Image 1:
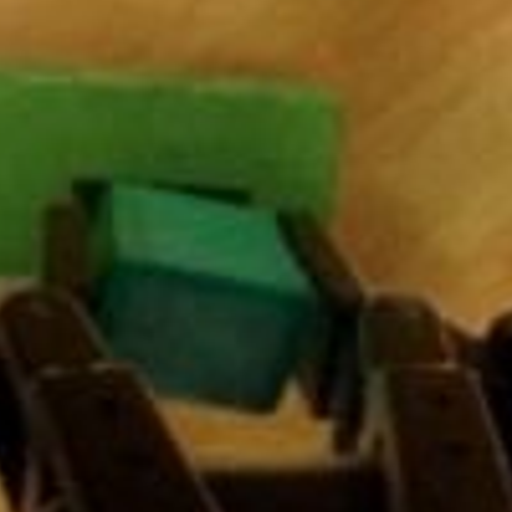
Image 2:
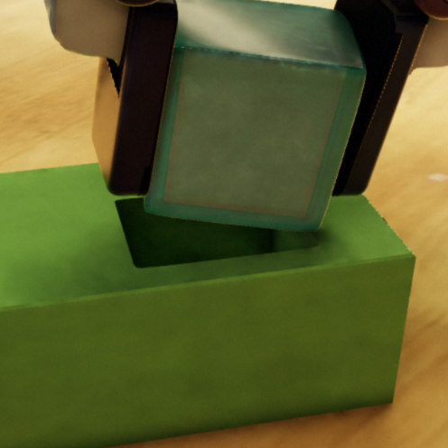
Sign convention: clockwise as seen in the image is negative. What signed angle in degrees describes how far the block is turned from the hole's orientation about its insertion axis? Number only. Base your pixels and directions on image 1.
-10
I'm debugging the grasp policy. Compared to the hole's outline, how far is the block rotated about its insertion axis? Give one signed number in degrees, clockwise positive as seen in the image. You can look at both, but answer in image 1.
10°
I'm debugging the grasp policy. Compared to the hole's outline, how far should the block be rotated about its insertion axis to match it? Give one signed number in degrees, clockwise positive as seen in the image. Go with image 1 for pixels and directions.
-10°
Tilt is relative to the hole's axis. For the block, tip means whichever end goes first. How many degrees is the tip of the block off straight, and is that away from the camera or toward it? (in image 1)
9°, toward the camera
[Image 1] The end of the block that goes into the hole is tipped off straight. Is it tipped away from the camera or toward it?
toward
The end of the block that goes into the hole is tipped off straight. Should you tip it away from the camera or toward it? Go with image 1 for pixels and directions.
away
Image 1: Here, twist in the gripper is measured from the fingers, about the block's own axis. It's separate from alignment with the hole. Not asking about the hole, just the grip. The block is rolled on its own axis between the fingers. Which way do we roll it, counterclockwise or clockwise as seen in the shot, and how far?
Counterclockwise, 11°
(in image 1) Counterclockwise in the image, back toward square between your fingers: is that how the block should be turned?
Yes
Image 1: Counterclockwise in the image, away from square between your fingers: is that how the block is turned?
No
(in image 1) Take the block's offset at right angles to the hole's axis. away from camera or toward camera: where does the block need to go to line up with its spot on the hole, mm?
away from camera, 1.0 mm
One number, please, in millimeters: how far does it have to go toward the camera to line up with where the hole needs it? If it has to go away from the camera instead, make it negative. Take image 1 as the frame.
-1.0 mm
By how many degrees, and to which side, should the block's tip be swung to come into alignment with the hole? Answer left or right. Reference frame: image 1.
6 degrees, right
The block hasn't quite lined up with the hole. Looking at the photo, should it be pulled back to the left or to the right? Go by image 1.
It should be pulled back to the left.
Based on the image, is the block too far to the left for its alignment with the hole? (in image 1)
No
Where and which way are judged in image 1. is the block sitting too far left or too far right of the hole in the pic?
too far right
